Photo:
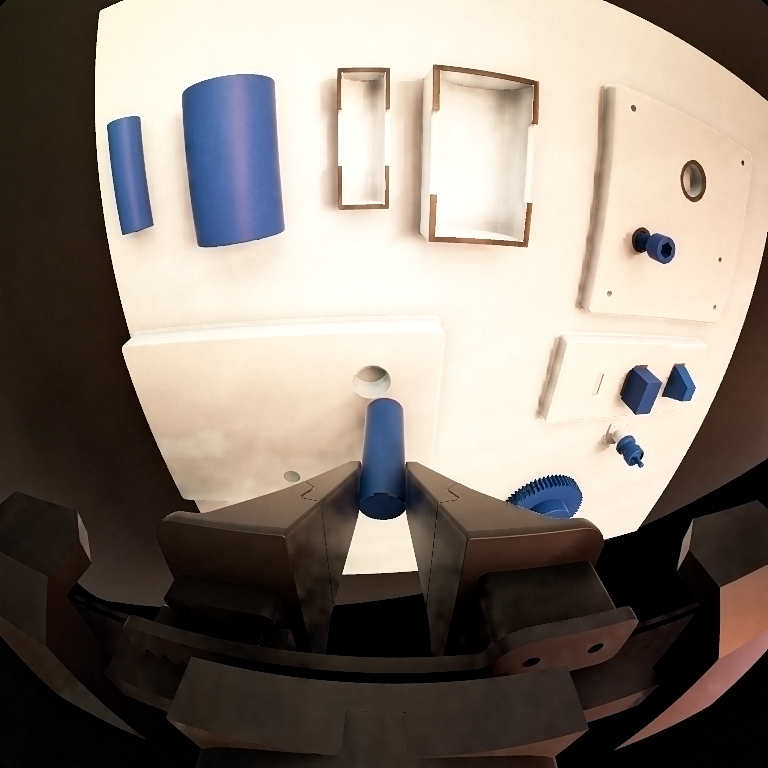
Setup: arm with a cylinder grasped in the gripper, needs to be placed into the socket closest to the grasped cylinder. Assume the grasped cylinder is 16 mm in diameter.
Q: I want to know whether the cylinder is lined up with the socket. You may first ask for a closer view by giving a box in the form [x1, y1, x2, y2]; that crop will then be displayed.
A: [250, 320, 490, 560]
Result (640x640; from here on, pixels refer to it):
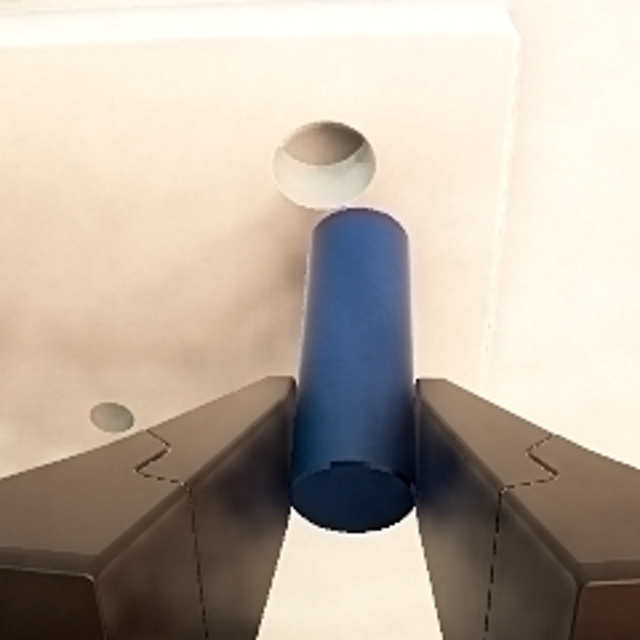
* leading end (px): (359, 244)
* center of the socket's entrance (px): (324, 166)
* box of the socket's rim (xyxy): [273, 122, 374, 208]
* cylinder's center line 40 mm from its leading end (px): (354, 444)
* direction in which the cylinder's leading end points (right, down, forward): [0.02, -0.59, 0.80]
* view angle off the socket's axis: 32°
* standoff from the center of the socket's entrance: 12 mm
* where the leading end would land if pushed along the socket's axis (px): (354, 203)
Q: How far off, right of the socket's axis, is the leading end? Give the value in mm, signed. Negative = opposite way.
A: +5
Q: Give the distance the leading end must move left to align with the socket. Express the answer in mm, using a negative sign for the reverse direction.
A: +5
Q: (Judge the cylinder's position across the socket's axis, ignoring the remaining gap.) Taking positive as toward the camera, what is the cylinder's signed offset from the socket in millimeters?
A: -8 mm
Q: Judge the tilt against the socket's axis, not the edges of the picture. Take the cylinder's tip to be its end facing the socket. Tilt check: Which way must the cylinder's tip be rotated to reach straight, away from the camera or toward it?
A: The tip must be rotated 4° away from the camera.
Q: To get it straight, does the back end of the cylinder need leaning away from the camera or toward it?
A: Toward the camera
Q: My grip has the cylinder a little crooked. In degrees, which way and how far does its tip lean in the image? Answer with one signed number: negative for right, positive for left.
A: -5°
